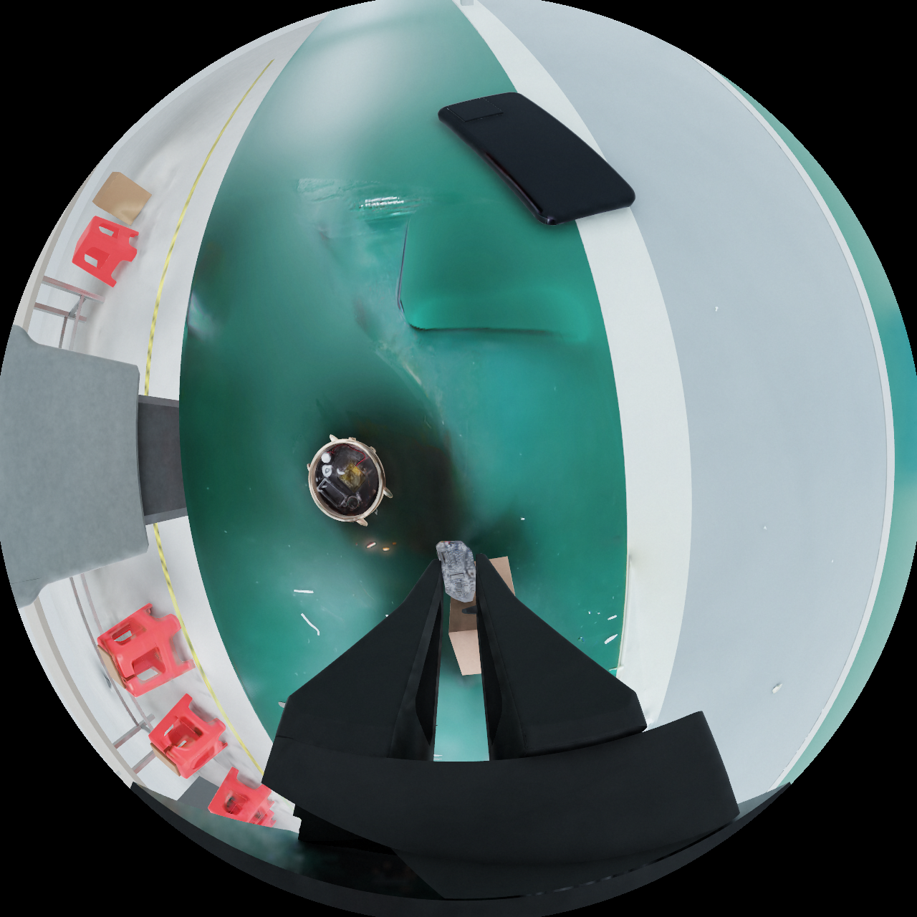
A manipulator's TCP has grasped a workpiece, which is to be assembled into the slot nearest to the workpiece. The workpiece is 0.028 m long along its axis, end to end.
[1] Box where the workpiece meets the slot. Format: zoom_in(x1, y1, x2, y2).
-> zoom_in(420, 520, 540, 640)
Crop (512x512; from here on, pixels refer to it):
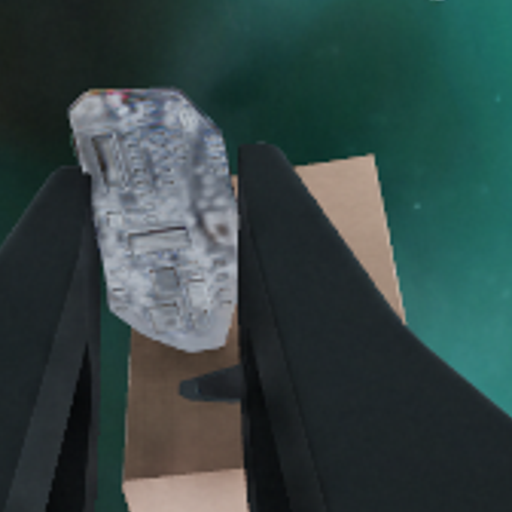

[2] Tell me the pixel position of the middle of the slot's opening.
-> (277, 378)

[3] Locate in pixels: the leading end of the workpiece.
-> (199, 348)

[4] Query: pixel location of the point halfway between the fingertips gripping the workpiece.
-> (165, 212)

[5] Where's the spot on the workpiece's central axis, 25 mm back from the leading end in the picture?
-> (138, 121)

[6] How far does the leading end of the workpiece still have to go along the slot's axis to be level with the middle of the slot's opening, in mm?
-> 5 mm

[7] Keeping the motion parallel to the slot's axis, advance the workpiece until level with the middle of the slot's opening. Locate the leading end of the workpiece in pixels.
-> (207, 383)

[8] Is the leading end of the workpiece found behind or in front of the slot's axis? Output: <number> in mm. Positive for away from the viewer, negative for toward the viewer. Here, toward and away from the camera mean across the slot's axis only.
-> 1

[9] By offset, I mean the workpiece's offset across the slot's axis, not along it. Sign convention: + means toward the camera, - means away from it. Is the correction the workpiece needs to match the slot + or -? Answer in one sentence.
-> The correction is +.

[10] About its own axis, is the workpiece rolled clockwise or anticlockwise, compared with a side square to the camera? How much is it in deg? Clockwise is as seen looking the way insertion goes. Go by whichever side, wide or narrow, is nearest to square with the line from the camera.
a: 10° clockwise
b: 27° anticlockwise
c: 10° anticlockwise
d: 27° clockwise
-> a

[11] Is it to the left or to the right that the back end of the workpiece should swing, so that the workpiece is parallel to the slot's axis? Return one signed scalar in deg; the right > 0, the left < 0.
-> 1

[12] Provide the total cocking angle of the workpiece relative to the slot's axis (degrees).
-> 1°
